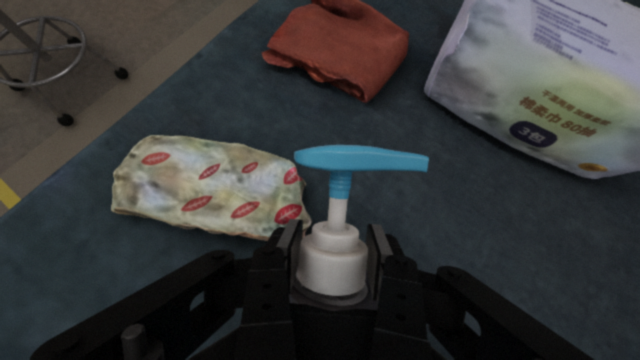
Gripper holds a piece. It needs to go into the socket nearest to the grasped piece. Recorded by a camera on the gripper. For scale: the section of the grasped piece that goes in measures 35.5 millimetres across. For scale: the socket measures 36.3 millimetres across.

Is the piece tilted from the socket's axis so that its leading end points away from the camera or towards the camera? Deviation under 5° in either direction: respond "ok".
ok
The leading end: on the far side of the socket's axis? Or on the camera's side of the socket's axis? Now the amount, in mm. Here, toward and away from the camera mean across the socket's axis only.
6 mm to the camera's side
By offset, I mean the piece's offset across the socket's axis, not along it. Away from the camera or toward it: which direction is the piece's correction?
Away from the camera.
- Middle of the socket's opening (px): x=328, y=279
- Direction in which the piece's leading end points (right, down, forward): [-0.08, 0.98, 0.15]
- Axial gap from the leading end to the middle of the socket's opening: 5 mm
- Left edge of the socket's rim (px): x=296, y=270
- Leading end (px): x=331, y=276
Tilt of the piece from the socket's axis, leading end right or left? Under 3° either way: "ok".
Right
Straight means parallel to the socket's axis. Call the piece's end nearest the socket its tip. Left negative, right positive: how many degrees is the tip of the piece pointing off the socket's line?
7.3°
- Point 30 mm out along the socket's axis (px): x=340, y=228
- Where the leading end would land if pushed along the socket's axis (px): x=328, y=285
